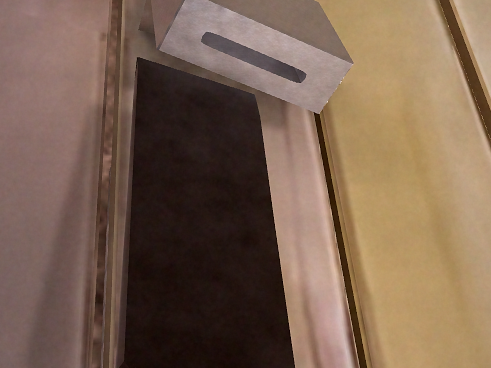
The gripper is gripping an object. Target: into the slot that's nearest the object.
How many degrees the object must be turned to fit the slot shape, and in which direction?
6.0° clockwise

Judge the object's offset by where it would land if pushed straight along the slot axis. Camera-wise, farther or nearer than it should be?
Nearer

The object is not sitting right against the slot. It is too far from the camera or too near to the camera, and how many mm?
Too near to the camera, by 8.2 mm.

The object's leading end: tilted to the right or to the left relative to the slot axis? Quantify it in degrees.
4.7° right

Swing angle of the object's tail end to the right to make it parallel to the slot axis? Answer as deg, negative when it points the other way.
4.7

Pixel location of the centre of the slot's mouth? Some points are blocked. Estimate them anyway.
(255, 58)

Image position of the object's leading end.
(197, 76)

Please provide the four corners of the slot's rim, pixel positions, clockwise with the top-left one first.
(205, 29), (308, 73), (301, 84), (198, 42)

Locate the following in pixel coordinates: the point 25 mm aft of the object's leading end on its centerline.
(199, 124)

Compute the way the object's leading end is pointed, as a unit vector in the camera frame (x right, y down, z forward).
[-0.06, -0.59, 0.81]

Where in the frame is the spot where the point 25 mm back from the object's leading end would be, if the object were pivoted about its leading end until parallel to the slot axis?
(206, 123)

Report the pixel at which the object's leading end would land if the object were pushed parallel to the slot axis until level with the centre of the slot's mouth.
(192, 52)
